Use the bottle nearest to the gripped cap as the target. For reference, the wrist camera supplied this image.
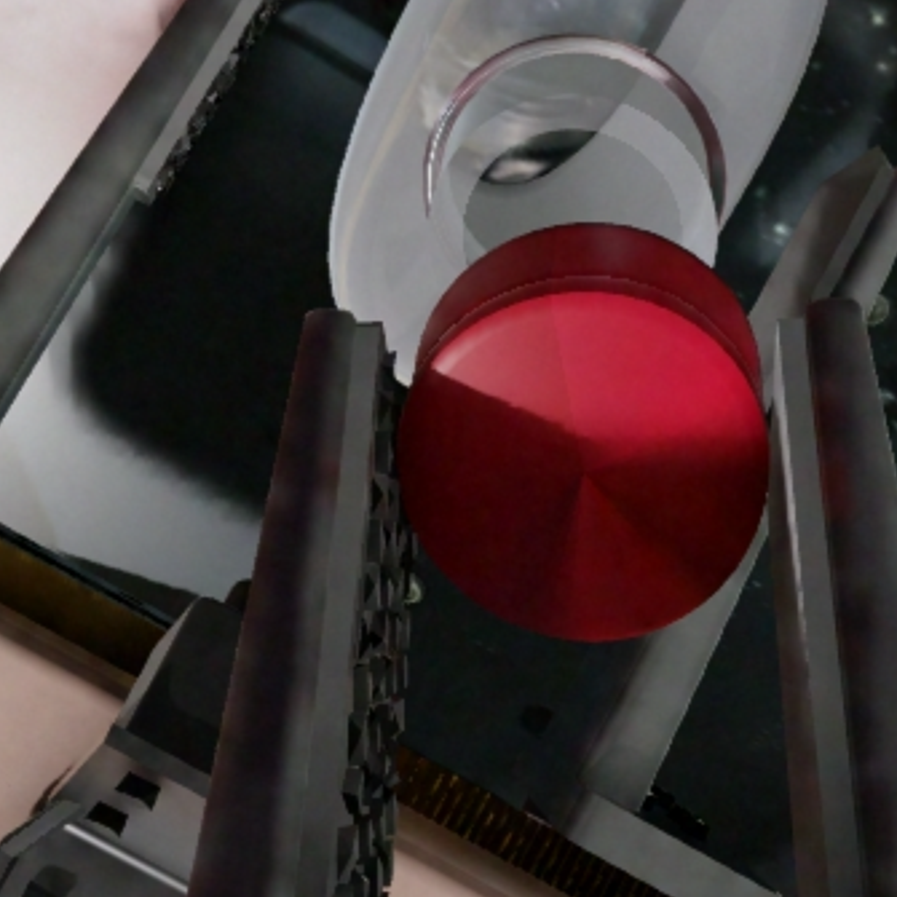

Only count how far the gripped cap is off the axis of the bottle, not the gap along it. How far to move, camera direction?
12.9 mm toward the camera.
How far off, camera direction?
12.9 mm too far from the camera.
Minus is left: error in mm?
1.8 mm
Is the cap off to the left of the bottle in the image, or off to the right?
It's off to the right.
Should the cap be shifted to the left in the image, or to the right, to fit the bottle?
It should be shifted to the left.
